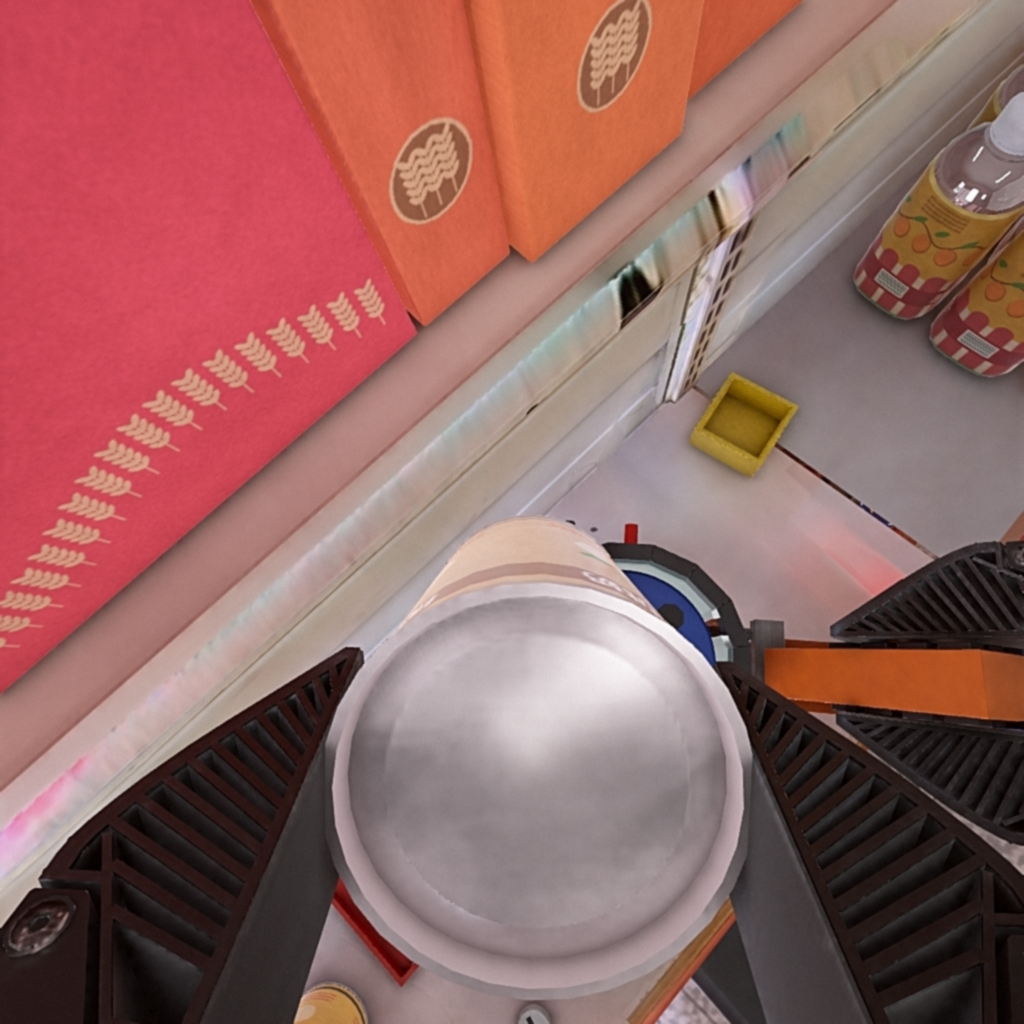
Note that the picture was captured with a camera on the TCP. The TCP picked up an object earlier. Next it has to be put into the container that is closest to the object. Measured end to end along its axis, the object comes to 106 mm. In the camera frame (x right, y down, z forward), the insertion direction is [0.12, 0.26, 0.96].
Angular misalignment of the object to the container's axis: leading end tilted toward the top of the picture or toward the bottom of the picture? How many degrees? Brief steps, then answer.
Leading end at (530, 610)
50 mm back along its center line: (532, 663)
If it were straight, that would be at (510, 589)
The difference has a component of 73.4 px toward the bottom of the picture
At about 4.31 px/mm, that's 73.4 / 4.31 = 17.0 mm
Its tail end leans asin(17.0 / 50) = 20° that way, so its leading end points toward the top of the picture
=> 20° up
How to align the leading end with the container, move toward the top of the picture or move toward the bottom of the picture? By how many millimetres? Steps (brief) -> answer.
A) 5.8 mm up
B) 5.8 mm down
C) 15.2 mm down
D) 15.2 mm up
Leading end at (530, 610), container at (626, 660)
Gap along the axis ≈ 12.0 mm
Pushed straight in, it lands at (533, 614)
Its miss has a component of 46.9 px toward the top of the picture
Scale that way ≈ 3.09 px/mm
Offset = 46.9 / 3.09 = 15.2 mm
=> C
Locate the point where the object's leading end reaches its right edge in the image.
(627, 607)
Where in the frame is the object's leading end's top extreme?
(529, 514)
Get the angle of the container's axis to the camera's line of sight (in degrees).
4
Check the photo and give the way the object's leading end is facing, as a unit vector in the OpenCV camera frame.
[0.02, -0.09, 1.00]
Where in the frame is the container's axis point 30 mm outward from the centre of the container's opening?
(633, 658)
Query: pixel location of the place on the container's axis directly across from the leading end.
(629, 659)
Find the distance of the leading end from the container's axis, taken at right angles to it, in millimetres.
33.8
